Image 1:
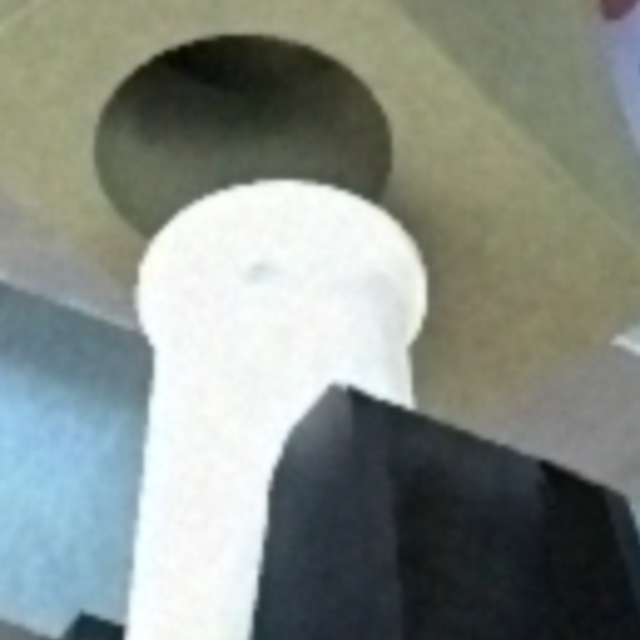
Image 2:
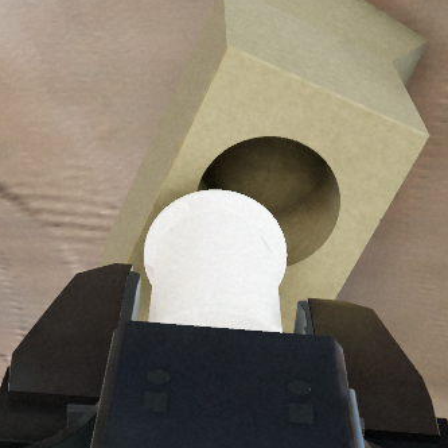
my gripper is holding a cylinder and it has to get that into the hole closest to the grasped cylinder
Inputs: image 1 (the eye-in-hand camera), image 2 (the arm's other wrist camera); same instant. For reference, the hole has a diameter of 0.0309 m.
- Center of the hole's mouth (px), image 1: [243, 156]
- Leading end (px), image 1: [282, 287]
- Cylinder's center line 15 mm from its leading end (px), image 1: [282, 409]
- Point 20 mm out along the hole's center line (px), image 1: [238, 307]
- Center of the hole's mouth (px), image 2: [267, 204]
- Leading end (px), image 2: [215, 254]
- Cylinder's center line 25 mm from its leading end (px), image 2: [214, 313]
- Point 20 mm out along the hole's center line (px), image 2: [273, 246]
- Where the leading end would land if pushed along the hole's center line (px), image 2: [215, 245]
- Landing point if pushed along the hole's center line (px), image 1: [282, 257]
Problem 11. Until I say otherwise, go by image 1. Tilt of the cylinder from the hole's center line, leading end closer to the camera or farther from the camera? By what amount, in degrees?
Closer, 1°
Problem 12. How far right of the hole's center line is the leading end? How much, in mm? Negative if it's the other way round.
+4.3
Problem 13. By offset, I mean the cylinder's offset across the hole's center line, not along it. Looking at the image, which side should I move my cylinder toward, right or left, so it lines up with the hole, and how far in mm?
Left, 4.3 mm
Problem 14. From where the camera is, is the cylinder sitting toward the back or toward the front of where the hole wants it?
back
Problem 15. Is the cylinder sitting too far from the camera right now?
Yes
